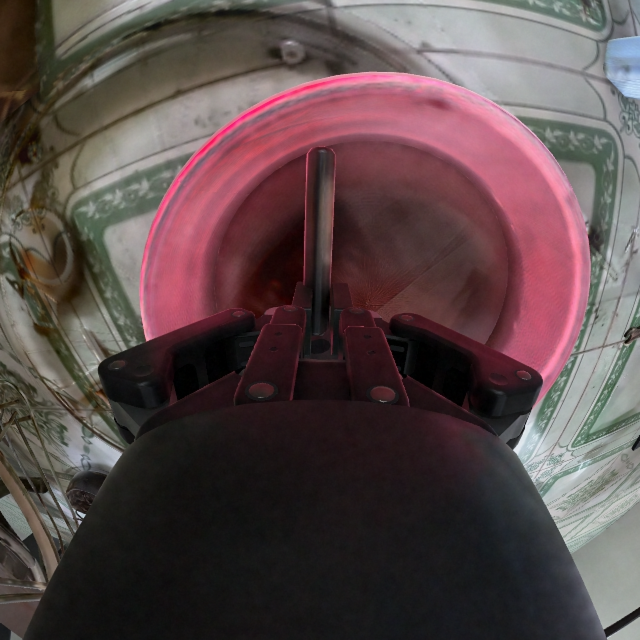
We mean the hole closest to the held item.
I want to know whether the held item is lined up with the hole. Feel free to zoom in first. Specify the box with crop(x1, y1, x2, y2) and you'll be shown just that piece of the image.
crop(230, 250, 400, 420)
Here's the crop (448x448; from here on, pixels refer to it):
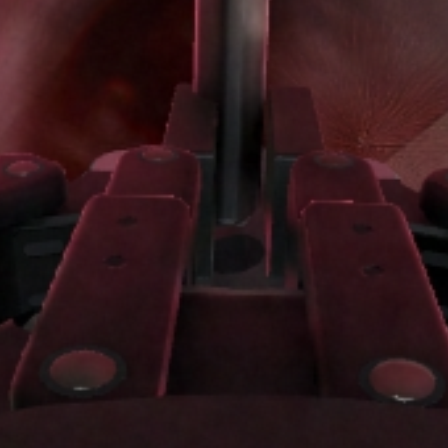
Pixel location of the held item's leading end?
(225, 224)
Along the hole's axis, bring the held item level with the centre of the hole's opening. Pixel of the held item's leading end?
(232, 276)
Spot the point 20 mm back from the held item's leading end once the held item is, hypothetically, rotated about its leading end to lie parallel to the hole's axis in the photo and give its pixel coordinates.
(213, 135)
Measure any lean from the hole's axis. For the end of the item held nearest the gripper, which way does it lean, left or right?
right
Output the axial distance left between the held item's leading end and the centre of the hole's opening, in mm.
13.4
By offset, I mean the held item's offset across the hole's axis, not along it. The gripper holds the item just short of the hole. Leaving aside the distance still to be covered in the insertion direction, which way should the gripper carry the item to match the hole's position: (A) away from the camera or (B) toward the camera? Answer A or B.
A
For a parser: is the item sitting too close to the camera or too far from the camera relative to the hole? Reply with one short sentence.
It is too close to the camera.
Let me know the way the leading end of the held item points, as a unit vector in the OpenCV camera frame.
[-0.03, 0.92, 0.39]
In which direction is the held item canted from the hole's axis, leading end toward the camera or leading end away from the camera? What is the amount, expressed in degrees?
9° toward
